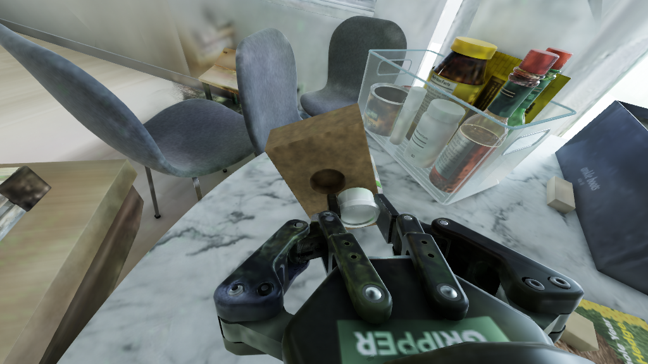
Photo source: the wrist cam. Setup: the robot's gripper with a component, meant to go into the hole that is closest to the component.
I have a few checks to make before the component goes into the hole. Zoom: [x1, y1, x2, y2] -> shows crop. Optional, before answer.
[290, 120, 420, 250]
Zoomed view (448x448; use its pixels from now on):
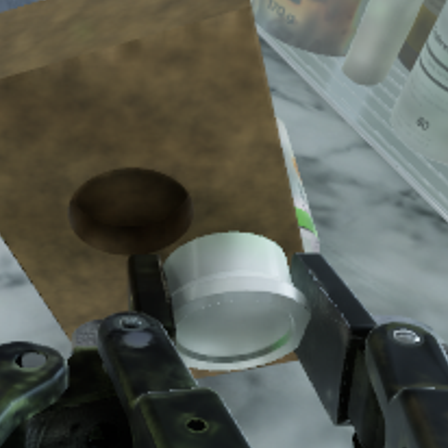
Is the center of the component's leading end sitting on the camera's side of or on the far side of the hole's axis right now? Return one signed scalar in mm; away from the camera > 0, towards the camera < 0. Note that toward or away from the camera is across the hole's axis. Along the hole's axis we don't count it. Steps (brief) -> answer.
Leading end at (223, 269), hole at (130, 214)
Gap along the axis ≈ 16.4 mm
Pushed straight in, it lands at (215, 218)
Its miss has a component of 11.5 px away from the camera
Scale that way ≈ 2.8 px/mm
Offset = 11.5 / 2.8 = 4.1 mm
Answer: 4.1
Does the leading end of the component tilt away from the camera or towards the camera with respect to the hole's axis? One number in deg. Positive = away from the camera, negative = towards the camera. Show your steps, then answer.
Leading end at (223, 269)
10 mm back along its center line: (228, 306)
If it were straight, that would be at (228, 304)
The difference has a component of 2.2 px away from the camera
At about 2.69 px/mm, that's 2.2 / 2.69 = 0.8 mm
Its tail end leans asin(0.8 / 10) = 5° that way, so its leading end points towards the camera
Answer: -5
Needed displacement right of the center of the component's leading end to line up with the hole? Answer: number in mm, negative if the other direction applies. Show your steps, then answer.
Leading end at (223, 269), hole at (130, 214)
Gap along the axis ≈ 16.4 mm
Pushed straight in, it lands at (215, 218)
Its miss has a component of 84.2 px right
Scale that way ≈ 4.08 px/mm
Offset = 84.2 / 4.08 = 20.6 mm
Answer: -20.6
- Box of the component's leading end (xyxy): [161, 231, 286, 303]
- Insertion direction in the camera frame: [-0.01, -0.72, 0.69]
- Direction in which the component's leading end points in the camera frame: [-0.03, -0.77, 0.64]
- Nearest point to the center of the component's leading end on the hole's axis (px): (132, 266)
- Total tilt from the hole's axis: 5 degrees
